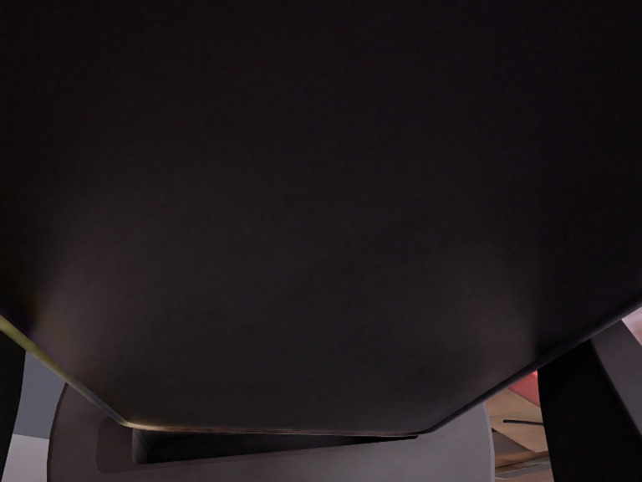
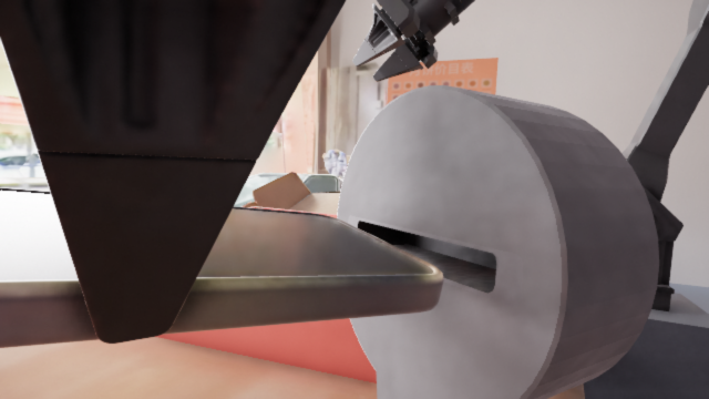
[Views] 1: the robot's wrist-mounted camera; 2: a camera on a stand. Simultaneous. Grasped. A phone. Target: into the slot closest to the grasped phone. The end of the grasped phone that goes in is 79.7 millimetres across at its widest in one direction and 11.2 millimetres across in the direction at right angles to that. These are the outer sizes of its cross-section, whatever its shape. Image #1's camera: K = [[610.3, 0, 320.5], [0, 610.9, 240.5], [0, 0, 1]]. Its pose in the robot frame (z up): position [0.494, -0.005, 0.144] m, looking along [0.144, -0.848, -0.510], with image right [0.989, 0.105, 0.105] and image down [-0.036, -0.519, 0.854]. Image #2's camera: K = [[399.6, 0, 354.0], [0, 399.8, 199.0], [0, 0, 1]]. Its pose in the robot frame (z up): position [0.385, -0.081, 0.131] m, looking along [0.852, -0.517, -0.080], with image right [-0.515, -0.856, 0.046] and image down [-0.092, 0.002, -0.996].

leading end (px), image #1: [280, 413]
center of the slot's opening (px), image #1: [279, 428]
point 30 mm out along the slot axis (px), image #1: [285, 396]
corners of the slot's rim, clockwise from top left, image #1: [133, 417], [412, 394], [421, 438], [131, 465]
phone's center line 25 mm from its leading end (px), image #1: [282, 394]
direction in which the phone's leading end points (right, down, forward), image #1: [-0.08, 0.43, 0.90]
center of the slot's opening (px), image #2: [411, 249]
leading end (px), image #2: [379, 252]
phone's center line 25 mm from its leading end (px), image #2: [320, 250]
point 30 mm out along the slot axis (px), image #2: [345, 255]
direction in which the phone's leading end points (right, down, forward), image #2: [0.83, 0.09, 0.55]
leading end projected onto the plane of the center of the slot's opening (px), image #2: [412, 249]
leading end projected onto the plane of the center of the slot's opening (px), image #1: [277, 429]

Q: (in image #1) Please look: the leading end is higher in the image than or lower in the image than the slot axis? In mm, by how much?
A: 0.3 mm lower

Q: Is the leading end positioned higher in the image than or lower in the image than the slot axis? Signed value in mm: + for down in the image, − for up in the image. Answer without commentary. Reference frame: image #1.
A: 0.3

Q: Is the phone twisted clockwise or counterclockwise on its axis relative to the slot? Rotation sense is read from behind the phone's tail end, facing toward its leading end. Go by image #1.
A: clockwise

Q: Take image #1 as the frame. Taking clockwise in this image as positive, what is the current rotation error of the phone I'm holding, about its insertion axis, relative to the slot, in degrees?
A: +7°

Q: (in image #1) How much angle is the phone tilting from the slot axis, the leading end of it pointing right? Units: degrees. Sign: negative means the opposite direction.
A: 1

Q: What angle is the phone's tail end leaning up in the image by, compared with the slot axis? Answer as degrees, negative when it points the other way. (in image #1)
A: -6

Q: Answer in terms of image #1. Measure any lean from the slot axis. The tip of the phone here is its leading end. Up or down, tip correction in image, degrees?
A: Down 6°

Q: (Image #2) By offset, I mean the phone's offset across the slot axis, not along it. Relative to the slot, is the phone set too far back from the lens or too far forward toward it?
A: Too far forward toward the lens, 0.6 mm.

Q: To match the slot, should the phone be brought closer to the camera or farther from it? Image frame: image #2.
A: Farther
